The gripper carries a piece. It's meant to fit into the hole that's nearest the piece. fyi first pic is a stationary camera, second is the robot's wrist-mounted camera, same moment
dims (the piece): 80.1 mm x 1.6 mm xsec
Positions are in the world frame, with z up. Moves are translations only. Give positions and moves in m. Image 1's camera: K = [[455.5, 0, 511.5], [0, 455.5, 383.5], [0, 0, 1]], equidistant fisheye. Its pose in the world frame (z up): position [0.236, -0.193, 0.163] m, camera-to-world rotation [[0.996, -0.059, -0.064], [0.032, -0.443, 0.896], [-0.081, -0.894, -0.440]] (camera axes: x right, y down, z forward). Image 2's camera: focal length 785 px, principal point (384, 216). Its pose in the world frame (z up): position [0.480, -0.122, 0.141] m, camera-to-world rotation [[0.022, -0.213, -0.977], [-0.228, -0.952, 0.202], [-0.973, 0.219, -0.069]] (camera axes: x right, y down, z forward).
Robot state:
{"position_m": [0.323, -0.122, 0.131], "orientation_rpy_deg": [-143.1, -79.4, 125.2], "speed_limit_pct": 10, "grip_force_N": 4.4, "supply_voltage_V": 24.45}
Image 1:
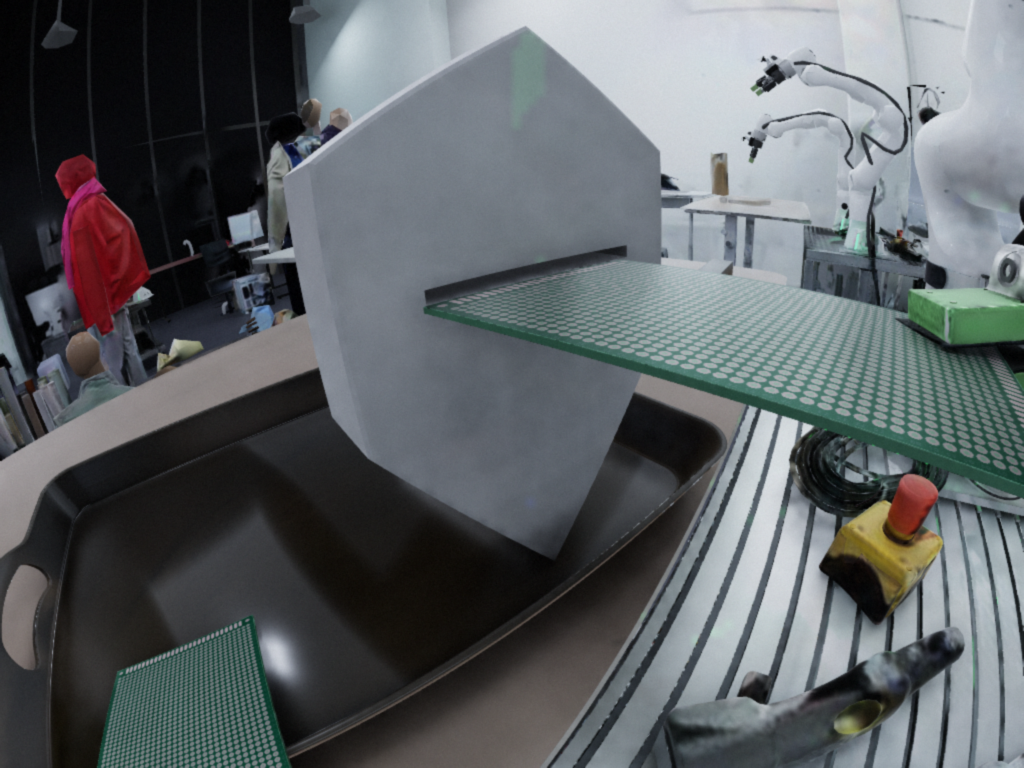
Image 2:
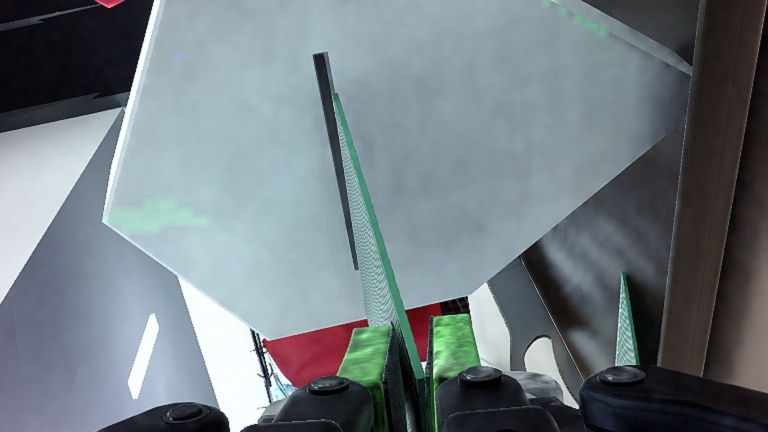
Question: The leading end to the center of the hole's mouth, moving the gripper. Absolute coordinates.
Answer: [0.324, -0.109, 0.131]
